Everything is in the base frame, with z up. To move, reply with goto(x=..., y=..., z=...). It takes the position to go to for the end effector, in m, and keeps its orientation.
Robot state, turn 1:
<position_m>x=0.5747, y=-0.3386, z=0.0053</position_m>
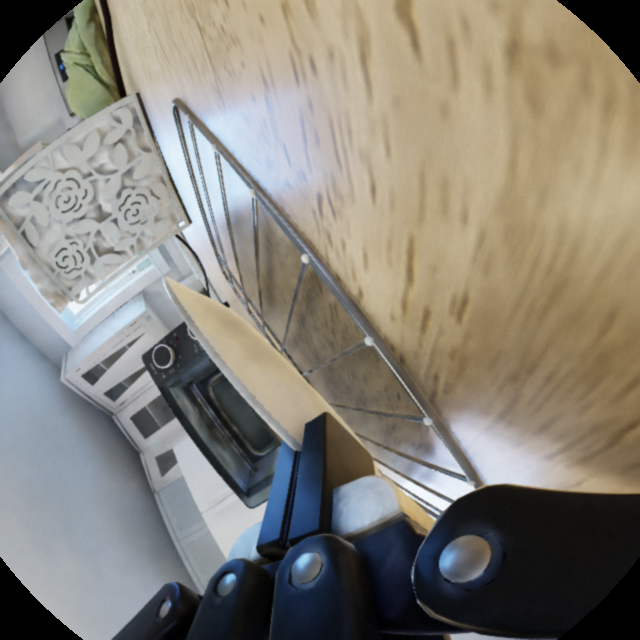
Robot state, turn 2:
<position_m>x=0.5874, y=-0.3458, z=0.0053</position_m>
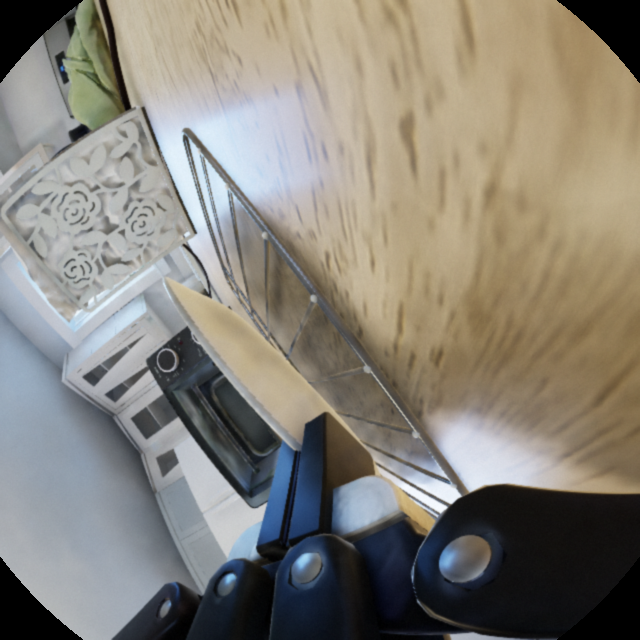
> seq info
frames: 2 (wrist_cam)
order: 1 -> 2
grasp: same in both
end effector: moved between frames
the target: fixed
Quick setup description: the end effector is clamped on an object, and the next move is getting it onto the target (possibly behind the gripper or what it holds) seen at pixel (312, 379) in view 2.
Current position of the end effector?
x=0.5874, y=-0.3458, z=0.0053

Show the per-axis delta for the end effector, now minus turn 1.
x=0.0127, y=-0.0072, z=0.0000
